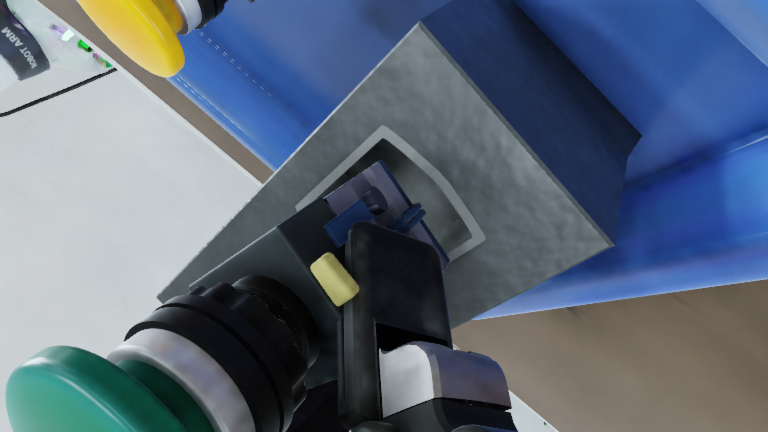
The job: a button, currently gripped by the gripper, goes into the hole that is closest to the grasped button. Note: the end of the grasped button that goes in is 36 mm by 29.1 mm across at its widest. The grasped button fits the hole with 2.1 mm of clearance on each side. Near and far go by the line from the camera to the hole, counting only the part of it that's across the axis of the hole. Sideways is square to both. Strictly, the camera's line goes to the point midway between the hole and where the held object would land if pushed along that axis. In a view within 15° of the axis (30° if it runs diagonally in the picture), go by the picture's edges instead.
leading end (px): (371,235)
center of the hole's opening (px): (384,221)
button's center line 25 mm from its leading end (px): (314,287)
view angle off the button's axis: 40°
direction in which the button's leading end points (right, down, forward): [0.46, -0.40, 0.79]
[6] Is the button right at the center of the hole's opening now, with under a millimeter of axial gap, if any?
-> no
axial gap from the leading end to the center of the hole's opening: 13.1 mm
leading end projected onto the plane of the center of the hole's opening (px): (392,209)
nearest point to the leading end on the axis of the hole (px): (363,247)
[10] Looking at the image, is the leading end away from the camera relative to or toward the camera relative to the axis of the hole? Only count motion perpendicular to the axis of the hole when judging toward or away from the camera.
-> toward
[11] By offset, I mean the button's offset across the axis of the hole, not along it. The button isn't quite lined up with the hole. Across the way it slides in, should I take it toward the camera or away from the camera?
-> away
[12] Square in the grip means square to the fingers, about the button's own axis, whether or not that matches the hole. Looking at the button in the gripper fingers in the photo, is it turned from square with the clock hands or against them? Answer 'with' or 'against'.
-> with
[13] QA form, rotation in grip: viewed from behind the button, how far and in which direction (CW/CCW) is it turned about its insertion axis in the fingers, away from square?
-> 7° CW
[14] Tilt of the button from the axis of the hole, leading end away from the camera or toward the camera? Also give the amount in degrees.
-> 1° away
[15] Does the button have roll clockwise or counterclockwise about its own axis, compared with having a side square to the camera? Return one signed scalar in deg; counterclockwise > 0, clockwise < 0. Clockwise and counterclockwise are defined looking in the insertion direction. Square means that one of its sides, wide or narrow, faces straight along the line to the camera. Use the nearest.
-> -10
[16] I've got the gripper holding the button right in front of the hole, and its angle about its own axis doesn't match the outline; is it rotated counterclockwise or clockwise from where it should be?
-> It's rotated 6° clockwise from where it should be.
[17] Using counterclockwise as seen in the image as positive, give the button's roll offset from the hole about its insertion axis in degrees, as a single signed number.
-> -6
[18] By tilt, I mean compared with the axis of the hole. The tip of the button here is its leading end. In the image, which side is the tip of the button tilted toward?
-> Right
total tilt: 6°
